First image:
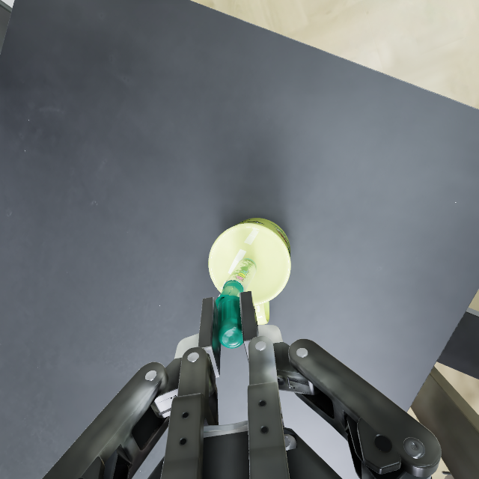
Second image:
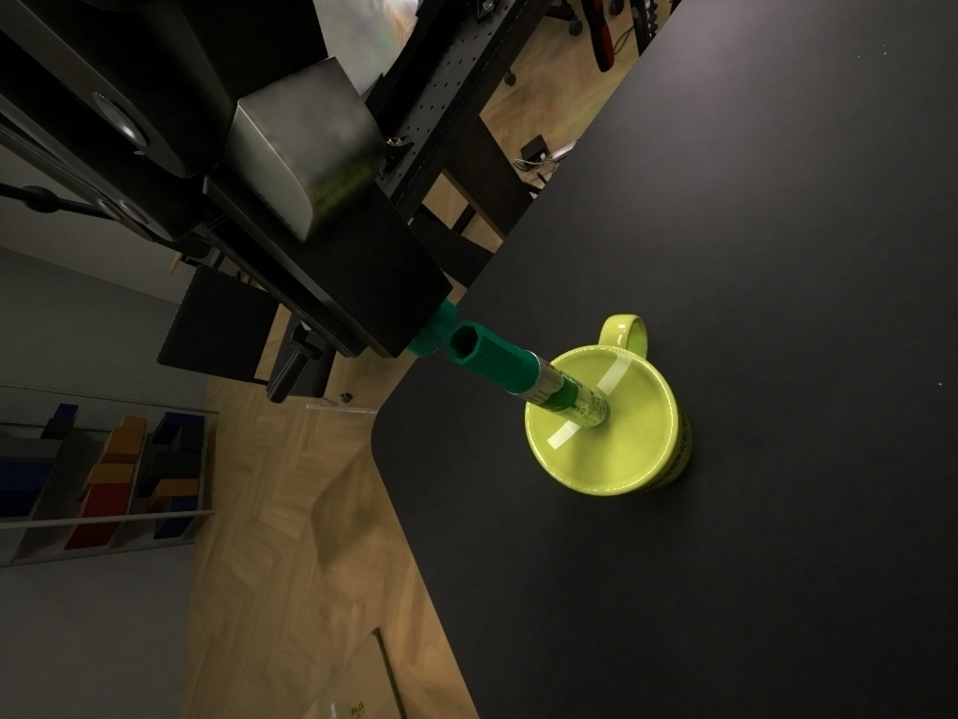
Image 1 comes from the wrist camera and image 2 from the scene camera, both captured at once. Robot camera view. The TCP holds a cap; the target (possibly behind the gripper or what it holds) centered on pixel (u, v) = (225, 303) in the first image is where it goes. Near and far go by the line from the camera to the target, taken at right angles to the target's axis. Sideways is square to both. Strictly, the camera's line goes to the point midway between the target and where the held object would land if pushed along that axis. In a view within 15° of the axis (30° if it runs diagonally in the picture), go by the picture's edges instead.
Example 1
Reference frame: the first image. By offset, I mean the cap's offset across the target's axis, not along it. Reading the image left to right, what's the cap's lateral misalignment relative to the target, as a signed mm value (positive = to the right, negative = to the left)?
+5 mm
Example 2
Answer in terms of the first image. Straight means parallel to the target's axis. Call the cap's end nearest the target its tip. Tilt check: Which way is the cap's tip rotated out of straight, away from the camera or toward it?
The tip is rotated 4° toward the camera.
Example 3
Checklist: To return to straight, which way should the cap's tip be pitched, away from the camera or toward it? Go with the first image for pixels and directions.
The tip should be pitched 4° away from the camera.
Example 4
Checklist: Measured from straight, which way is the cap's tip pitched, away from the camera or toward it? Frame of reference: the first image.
The tip is pitched 4° toward the camera.
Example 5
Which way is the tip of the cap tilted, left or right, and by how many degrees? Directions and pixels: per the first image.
Left, 13 degrees
